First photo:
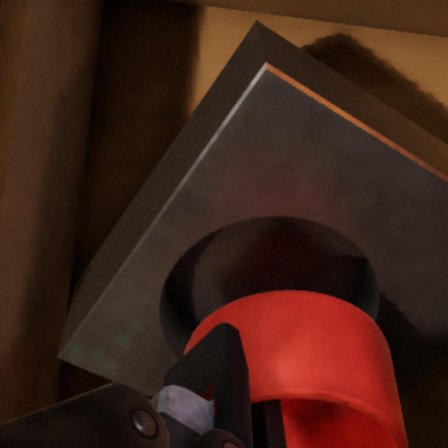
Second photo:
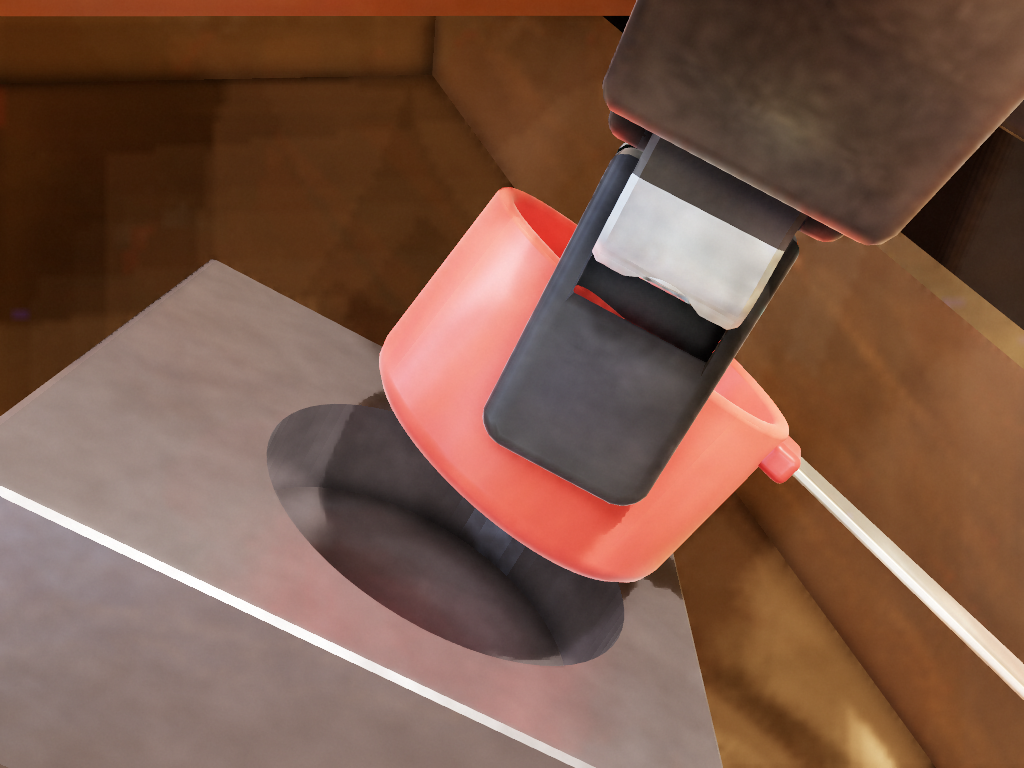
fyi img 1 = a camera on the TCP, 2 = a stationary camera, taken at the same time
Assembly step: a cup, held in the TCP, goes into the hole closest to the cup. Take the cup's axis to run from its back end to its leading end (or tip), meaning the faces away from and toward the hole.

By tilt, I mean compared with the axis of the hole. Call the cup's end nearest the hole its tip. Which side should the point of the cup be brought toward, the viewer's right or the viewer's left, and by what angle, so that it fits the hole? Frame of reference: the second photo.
The viewer's right, 9°
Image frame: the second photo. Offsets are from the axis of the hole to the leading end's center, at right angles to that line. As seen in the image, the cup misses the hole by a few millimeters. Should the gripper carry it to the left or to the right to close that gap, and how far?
To the left, 2.9 mm
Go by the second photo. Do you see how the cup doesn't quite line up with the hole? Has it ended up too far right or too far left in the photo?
It's ended up too far right.
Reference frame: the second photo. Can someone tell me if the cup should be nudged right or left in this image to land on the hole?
It should be nudged left.
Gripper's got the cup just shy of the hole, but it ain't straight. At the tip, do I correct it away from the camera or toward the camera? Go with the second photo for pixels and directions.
Away
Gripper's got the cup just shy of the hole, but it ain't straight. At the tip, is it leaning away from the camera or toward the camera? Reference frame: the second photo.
Toward
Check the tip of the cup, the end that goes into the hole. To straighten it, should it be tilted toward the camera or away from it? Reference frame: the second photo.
Away from it
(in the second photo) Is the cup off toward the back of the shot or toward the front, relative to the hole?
Toward the back
